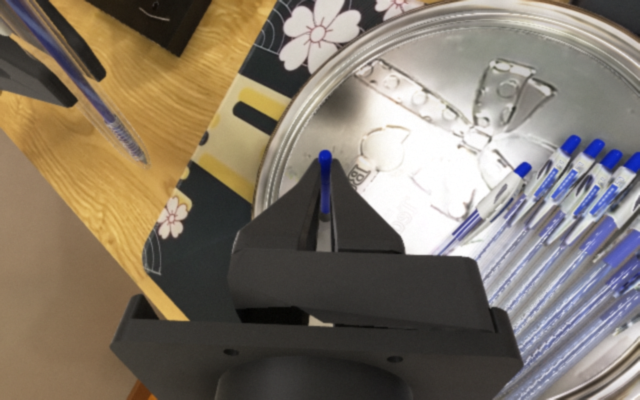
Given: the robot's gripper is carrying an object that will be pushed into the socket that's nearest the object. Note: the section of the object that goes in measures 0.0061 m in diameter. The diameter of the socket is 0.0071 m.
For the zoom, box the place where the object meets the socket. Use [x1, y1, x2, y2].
[280, 150, 380, 250]
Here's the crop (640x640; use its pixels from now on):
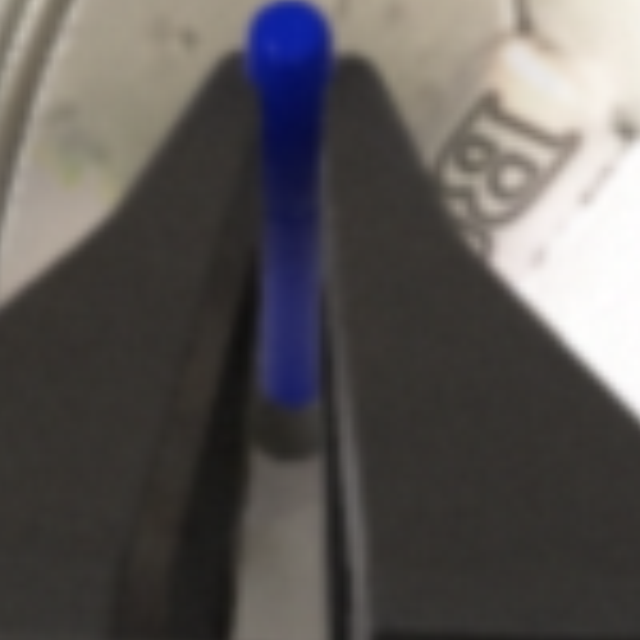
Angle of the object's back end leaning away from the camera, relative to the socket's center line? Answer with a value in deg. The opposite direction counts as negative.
-10
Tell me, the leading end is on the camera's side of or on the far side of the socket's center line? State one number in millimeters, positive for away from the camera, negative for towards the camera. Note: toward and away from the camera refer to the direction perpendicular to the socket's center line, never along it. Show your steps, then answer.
Leading end at (295, 378), socket at (289, 429)
Gap along the axis ≈ 5.4 mm
Pushed straight in, it lands at (287, 411)
Its miss has a component of 17.2 px away from the camera
Scale that way ≈ 9.19 px/mm
Offset = 17.2 / 9.19 = 1.9 mm
Final answer: 1.9
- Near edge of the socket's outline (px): (281, 462)
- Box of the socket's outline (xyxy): [250, 396, 328, 462]
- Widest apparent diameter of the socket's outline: 79 px
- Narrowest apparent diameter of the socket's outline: 65 px
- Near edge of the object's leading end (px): (288, 409)
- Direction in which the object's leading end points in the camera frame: [0.02, 0.45, 0.89]
